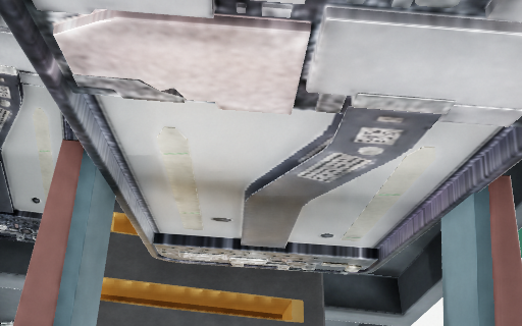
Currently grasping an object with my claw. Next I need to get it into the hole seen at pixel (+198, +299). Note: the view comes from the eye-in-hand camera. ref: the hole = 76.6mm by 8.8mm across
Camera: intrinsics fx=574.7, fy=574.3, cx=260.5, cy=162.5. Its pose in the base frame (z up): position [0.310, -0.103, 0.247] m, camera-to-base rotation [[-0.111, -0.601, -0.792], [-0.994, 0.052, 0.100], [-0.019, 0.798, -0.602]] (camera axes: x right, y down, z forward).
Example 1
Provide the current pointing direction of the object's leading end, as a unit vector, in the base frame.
[-0.95, 0.16, -0.28]
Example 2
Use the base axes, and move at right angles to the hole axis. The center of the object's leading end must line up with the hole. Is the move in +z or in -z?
+z
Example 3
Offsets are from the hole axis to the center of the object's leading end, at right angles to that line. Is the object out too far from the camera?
Yes
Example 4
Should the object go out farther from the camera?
No
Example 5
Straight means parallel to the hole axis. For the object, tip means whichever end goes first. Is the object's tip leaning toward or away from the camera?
It's leaning away from the camera.
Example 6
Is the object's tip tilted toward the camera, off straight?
No.
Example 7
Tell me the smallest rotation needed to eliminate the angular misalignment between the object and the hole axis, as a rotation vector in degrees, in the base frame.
[5, 15, -9]
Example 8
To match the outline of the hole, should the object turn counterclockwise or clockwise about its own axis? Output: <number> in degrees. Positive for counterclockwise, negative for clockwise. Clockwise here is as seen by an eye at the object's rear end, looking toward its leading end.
0
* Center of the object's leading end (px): [262, 258]
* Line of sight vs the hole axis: 24 deg
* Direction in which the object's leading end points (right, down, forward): [-0.05, 0.35, 0.93]
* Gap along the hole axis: 35.9 mm
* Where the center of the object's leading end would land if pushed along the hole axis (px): [242, 299]
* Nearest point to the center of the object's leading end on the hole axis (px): [212, 258]
